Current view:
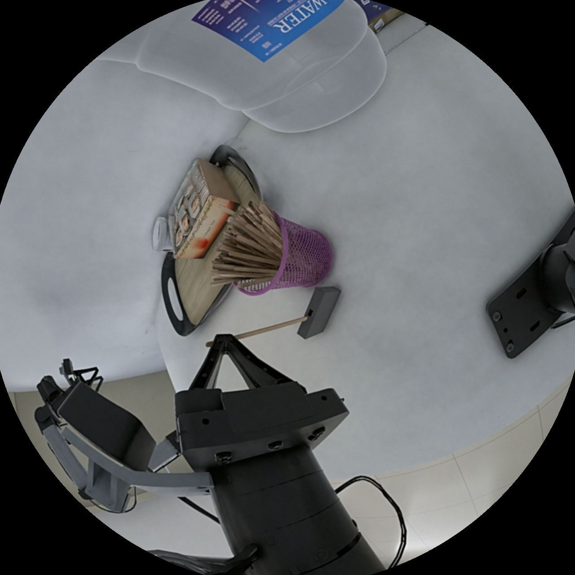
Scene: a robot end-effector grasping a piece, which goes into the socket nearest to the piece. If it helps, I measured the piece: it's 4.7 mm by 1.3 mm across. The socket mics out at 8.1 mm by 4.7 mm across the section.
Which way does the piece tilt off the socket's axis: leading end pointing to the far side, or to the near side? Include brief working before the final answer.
Leading end at (306, 318)
50 mm back along its center line: (267, 329)
If it were straight, that would be at (274, 326)
The difference has a component of 8.4 px to the far side
At about 0.8 px/mm, that's 8.4 / 0.8 = 10.5 mm
Its tail end leans asin(10.5 / 50) = 12° that way, so its leading end points to the near side
Answer: Near side
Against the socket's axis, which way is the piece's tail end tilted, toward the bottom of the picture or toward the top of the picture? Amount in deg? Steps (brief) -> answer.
Leading end at (306, 318)
50 mm back along its center line: (267, 329)
If it were straight, that would be at (274, 326)
The difference has a component of 1.3 px toward the bottom of the picture
At about 1.12 px/mm, that's 1.3 / 1.12 = 1.2 mm
Its tail end leans asin(1.2 / 50) = 1° that way, so its leading end points toward the top of the picture
Answer: Down, 1°
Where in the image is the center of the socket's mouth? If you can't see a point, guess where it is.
(310, 312)
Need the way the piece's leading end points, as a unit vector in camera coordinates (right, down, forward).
[0.76, -0.11, 0.64]
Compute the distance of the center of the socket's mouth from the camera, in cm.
23.0 cm
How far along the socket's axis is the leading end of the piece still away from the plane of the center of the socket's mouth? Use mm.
12.3 mm
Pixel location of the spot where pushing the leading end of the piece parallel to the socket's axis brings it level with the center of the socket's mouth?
(312, 316)
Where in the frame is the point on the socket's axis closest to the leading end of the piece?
(304, 314)
